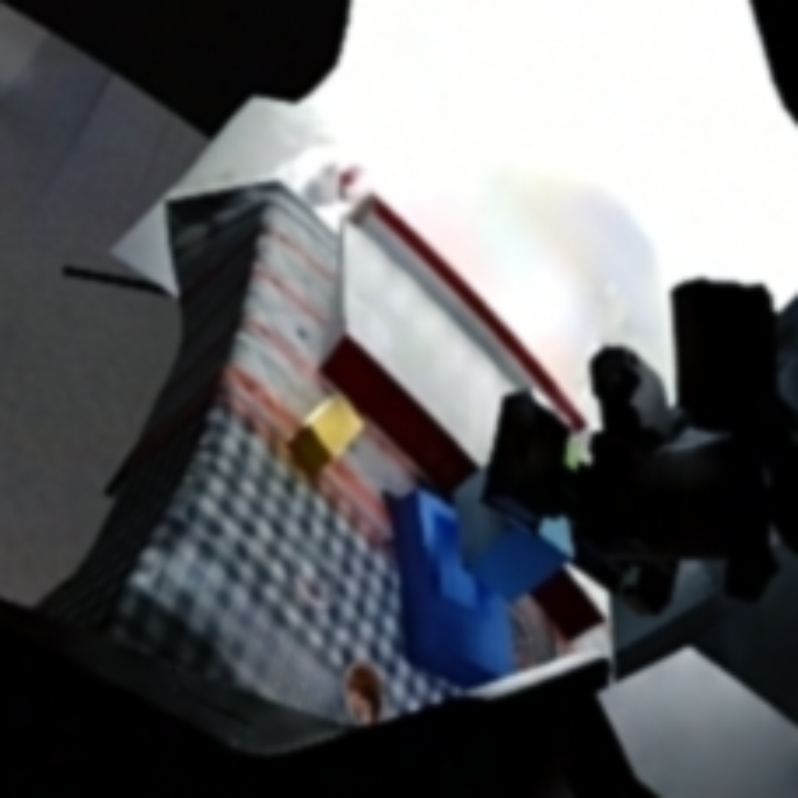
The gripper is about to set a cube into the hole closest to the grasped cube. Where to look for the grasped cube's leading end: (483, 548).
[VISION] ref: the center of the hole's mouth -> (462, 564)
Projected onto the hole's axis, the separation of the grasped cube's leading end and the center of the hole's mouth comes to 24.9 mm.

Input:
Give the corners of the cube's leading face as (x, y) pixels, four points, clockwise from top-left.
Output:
(452, 493), (503, 528), (512, 604), (460, 569)

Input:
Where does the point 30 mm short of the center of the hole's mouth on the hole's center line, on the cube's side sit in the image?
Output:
(493, 543)

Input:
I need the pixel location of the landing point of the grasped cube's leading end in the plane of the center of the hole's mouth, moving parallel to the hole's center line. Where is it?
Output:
(457, 565)

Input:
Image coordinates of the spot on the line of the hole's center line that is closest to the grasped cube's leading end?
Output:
(487, 547)

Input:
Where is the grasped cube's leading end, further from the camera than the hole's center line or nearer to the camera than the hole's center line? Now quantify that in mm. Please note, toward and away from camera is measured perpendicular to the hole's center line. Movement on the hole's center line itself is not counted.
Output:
Unclear from this view: probably between 28.0 mm nearer and 5.0 mm nearer. I'd look again from closer, or from another side.

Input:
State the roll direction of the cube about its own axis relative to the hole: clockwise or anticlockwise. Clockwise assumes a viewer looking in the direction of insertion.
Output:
Clockwise
